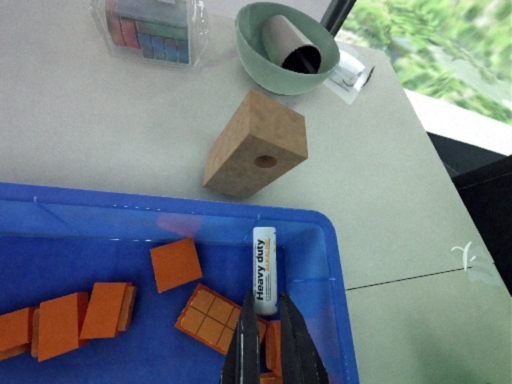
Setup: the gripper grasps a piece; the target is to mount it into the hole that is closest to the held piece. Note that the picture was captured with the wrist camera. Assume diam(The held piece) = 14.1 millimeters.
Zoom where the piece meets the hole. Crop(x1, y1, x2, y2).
crop(140, 90, 390, 340)
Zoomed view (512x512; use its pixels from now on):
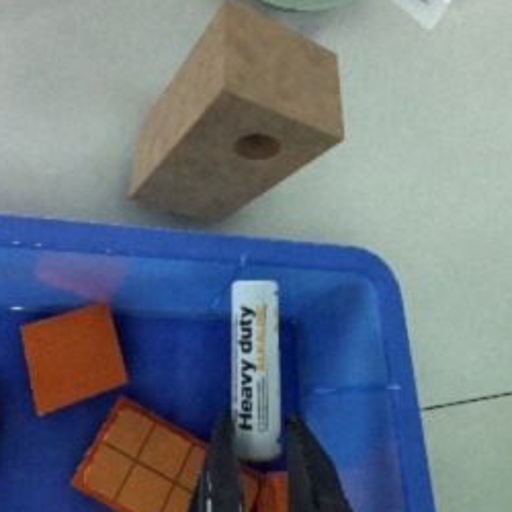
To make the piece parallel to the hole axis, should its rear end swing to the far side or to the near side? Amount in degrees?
11.0 deg to the near side
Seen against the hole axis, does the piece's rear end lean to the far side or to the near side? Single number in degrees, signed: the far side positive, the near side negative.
+11.0
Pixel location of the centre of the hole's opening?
(256, 147)
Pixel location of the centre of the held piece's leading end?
(254, 281)
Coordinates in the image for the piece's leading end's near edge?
(254, 280)
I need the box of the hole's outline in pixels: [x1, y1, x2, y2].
[233, 133, 280, 159]
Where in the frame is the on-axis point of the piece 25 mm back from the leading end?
(255, 365)
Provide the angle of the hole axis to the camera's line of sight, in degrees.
57.0
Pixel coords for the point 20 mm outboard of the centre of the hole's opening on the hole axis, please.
(256, 197)
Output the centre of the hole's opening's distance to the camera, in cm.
15.5 cm
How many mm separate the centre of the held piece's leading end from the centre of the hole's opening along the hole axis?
48.5 mm
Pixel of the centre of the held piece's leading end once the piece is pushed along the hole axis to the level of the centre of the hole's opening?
(256, 150)
